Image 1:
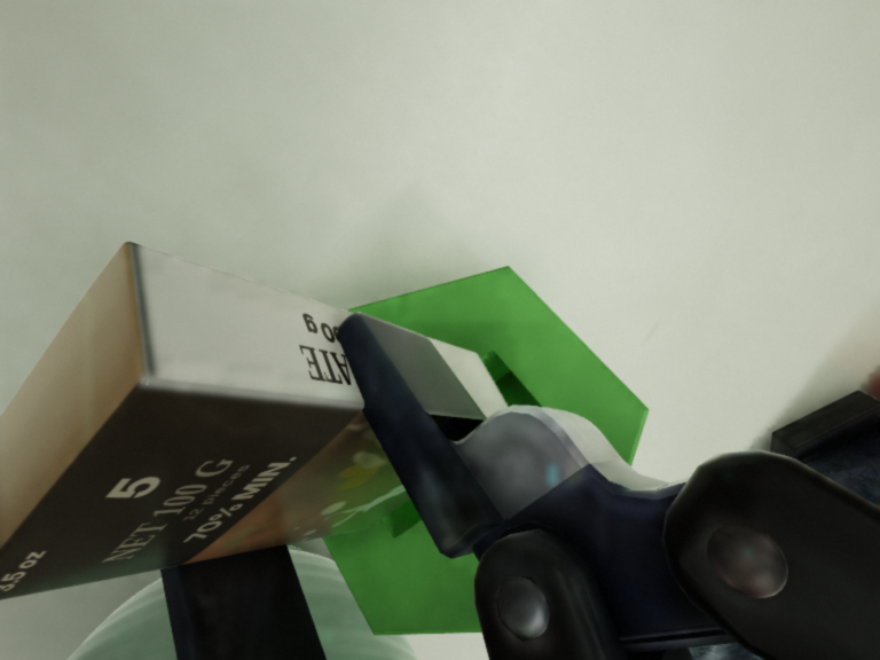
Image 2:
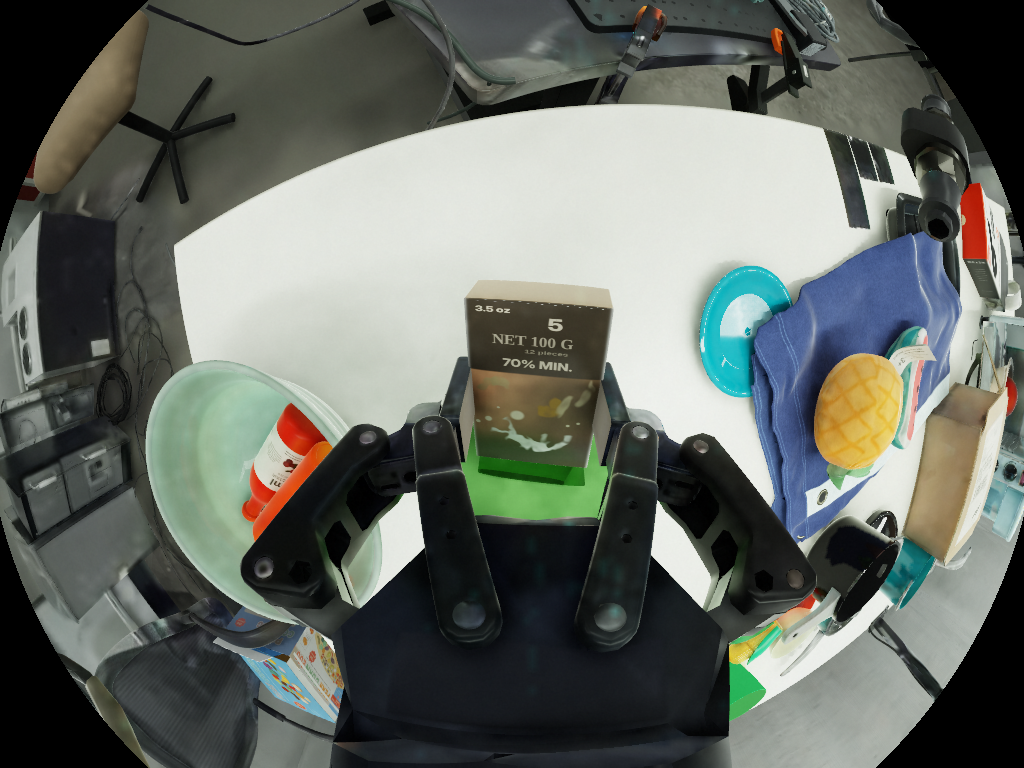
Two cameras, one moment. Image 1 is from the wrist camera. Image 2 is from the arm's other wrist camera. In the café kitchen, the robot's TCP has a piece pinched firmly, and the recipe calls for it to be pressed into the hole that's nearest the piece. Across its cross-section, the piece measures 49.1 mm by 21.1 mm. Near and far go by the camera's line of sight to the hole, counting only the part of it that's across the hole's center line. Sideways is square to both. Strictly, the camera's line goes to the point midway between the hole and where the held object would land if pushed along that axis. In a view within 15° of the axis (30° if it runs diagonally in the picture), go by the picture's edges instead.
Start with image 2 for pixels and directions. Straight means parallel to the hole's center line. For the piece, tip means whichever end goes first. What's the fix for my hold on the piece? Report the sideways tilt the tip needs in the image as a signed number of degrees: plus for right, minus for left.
-13.5°
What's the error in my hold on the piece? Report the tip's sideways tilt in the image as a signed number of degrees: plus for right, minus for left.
13.5°
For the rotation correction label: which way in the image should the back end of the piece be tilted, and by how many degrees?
Right, 13.5°
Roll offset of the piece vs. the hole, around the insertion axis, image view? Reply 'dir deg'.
cw 7.6
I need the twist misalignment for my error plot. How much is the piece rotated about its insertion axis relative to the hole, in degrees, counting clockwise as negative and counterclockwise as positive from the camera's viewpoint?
-7.6°
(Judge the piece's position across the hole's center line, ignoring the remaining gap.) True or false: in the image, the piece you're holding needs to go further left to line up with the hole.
False
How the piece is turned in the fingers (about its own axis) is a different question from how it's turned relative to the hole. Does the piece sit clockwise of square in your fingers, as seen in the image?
Yes
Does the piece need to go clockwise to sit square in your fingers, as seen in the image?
No
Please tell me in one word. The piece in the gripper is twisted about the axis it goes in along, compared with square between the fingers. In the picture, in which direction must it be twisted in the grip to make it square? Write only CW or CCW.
CCW
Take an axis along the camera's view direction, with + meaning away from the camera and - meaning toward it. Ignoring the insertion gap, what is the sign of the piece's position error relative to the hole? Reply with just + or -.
+
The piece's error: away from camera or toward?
Away from the camera.
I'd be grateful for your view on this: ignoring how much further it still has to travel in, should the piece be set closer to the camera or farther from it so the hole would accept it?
closer
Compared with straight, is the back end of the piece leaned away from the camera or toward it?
Away from the camera
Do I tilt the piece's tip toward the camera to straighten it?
No.
